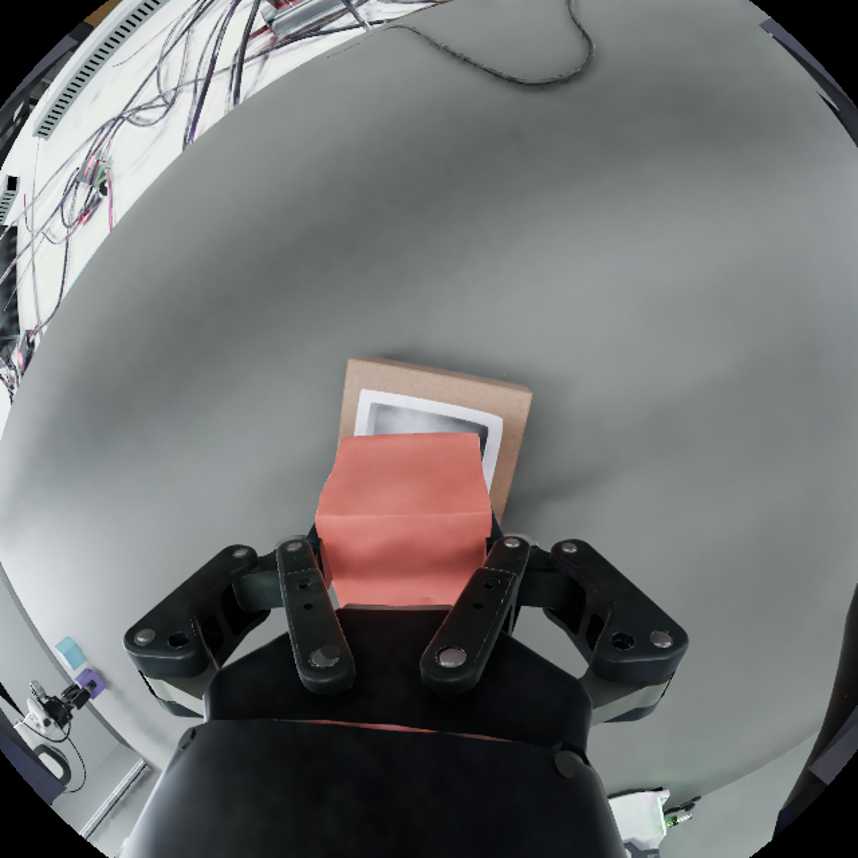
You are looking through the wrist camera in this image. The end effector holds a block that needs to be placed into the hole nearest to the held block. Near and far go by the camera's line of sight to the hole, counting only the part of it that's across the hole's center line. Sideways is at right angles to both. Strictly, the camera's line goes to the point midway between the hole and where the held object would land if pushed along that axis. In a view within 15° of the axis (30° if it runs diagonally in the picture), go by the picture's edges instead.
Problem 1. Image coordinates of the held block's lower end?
(413, 487)
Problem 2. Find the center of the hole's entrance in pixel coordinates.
(420, 467)
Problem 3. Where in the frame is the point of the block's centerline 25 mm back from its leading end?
(412, 519)
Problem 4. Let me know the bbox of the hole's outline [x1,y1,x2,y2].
[357, 400, 492, 529]
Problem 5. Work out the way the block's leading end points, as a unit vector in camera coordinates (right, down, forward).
[-0.02, -0.44, 0.90]
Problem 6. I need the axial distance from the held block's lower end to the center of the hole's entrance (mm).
20
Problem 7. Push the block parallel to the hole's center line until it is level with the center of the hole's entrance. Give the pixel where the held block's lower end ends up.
(420, 473)
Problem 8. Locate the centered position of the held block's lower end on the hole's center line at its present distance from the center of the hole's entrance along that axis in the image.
(412, 480)
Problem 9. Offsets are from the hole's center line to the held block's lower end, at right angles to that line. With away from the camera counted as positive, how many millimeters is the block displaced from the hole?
3 mm
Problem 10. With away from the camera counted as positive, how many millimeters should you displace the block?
-3 mm
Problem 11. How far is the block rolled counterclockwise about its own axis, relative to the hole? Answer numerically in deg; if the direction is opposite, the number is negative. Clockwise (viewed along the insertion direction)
10
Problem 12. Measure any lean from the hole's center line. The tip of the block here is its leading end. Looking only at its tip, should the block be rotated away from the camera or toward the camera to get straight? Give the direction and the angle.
Away from the camera, 7°
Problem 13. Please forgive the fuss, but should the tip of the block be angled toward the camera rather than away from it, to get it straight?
No
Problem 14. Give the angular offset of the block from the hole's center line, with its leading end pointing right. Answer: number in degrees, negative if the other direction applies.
-16
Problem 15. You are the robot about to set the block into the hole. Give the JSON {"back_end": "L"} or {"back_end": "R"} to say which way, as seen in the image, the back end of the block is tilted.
{"back_end": "R"}
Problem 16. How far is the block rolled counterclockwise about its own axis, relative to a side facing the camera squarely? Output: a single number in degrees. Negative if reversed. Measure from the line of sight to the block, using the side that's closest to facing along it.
4
